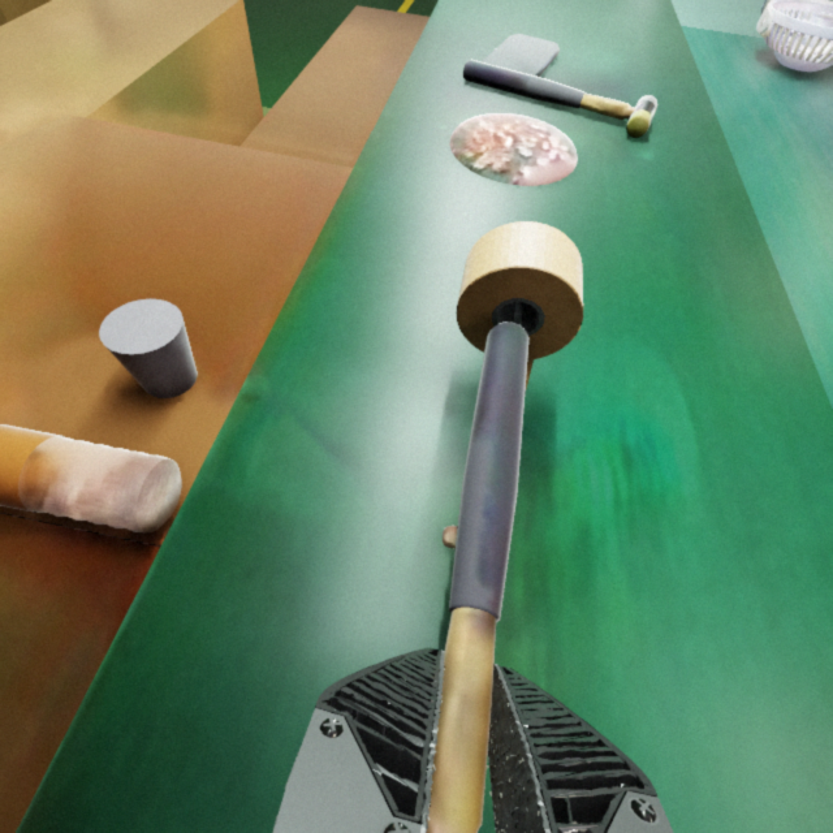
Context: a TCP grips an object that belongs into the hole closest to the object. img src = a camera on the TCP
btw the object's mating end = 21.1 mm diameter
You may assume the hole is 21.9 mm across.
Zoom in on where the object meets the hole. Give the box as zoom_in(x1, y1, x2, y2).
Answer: zoom_in(400, 230, 630, 460)
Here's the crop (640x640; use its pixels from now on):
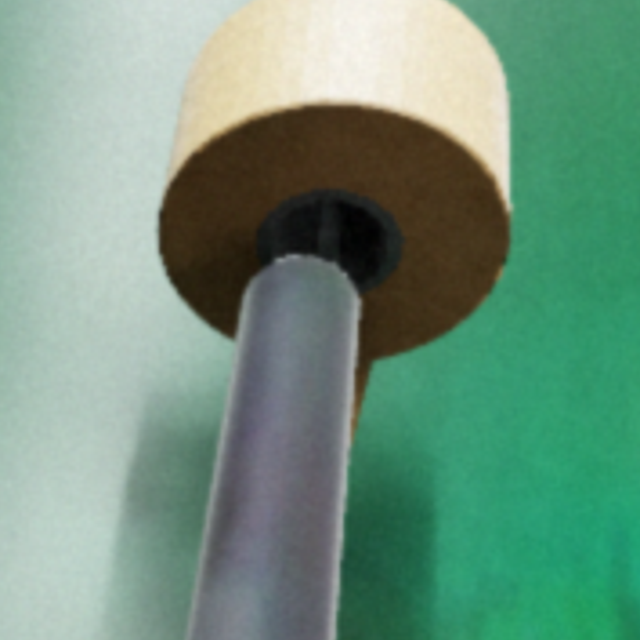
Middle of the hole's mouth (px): (328, 246)
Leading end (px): (302, 293)
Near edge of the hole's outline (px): (333, 200)
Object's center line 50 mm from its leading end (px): (279, 483)
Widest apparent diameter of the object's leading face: 103 px
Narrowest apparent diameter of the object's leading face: 81 px
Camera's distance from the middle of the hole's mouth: 26.3 cm
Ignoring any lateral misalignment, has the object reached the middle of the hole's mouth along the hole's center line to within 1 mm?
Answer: No
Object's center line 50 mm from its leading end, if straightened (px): (280, 507)
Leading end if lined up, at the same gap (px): (325, 281)
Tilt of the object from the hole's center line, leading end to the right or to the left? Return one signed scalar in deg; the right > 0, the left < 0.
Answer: 0.7
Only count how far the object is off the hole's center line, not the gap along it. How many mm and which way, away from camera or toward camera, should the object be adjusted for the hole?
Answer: 3.3 mm toward the camera.
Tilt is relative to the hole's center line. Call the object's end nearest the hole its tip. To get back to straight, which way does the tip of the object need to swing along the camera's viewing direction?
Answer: Toward the camera
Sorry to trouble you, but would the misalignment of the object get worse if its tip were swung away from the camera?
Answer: Yes
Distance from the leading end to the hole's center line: 5.2 mm
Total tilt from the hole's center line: 6.7°
